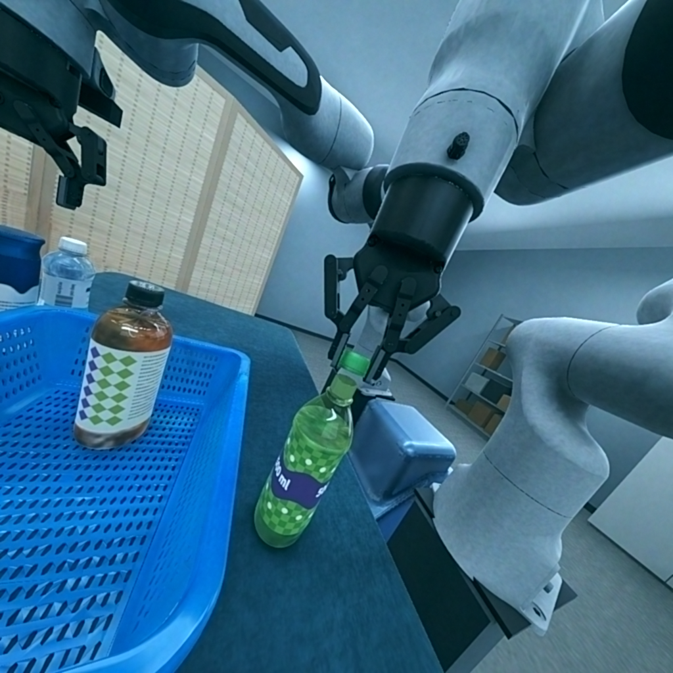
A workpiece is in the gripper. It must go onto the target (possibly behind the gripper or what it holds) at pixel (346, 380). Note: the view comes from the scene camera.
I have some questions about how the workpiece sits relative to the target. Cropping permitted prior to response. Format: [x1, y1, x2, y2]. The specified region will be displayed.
[290, 320, 390, 420]
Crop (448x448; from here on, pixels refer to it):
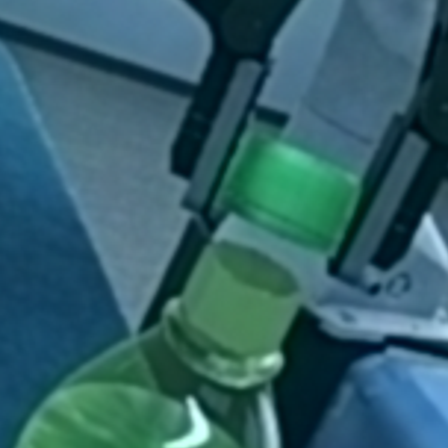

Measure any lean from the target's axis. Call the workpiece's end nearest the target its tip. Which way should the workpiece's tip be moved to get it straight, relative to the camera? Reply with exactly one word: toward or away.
away

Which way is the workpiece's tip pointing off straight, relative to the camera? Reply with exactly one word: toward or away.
toward

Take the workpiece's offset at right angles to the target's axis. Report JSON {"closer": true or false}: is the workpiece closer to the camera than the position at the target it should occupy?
{"closer": false}

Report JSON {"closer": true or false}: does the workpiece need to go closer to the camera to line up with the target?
{"closer": true}

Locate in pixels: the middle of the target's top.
(255, 269)

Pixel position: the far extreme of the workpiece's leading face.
(275, 226)

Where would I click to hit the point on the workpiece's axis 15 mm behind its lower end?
(299, 169)

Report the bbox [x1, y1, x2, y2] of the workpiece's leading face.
[212, 200, 334, 258]

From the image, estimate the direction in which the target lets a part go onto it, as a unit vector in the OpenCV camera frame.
[-0.41, 0.89, 0.20]

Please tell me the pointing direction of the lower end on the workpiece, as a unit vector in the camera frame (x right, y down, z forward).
[-0.42, 0.91, -0.07]

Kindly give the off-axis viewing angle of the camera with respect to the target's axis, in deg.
69°

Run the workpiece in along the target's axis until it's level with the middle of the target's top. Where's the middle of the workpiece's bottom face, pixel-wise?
(255, 264)
